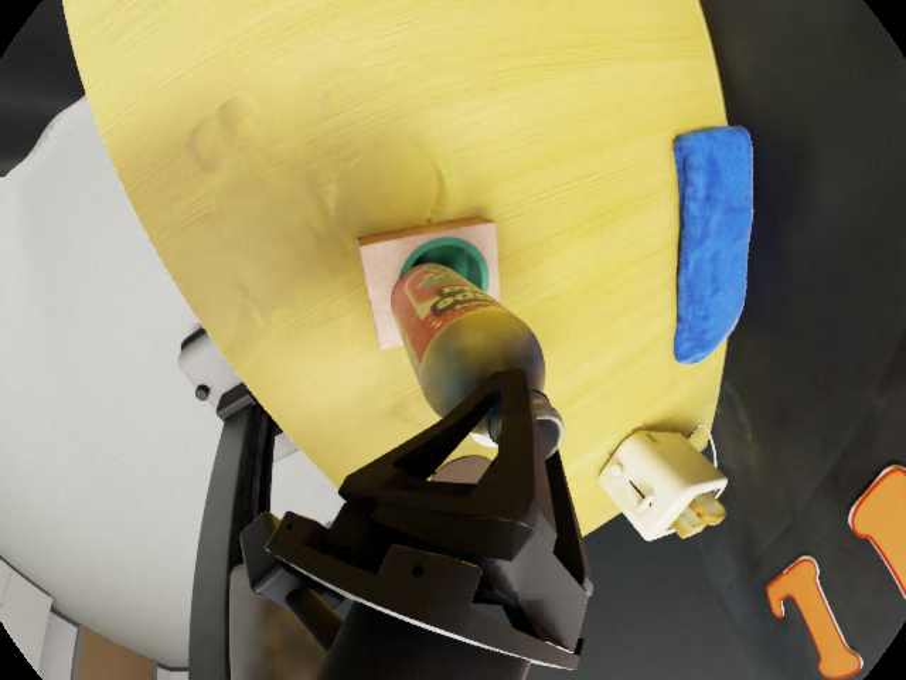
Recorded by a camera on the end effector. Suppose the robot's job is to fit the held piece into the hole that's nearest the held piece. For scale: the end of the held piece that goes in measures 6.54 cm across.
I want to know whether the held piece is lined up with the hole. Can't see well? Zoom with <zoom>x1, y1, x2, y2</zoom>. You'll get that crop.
<zoom>300, 180, 550, 430</zoom>
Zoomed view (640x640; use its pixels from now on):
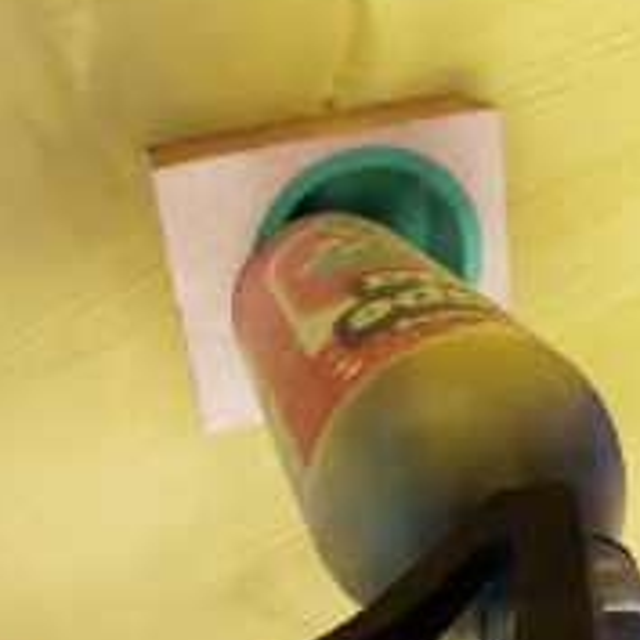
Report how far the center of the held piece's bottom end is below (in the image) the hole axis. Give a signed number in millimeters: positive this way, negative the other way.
11.5
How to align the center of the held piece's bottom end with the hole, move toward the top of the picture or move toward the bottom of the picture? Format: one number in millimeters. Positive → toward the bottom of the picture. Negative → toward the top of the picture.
-11.5
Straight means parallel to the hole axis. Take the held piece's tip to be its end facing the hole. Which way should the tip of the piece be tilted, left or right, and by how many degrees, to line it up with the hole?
Left, 3 degrees
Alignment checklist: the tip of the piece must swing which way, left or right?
left
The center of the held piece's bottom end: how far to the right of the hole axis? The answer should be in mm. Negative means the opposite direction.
-16.1
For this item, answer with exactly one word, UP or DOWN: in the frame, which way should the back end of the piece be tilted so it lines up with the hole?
DOWN
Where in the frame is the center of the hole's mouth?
(370, 265)
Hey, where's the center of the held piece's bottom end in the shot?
(329, 308)
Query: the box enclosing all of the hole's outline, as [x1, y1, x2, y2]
[271, 166, 464, 358]
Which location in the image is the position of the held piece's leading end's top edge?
(324, 211)
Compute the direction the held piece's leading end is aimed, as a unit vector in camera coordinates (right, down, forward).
[-0.27, -0.37, 0.89]
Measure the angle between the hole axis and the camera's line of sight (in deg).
25°
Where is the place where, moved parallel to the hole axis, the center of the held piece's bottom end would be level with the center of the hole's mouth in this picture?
(324, 302)
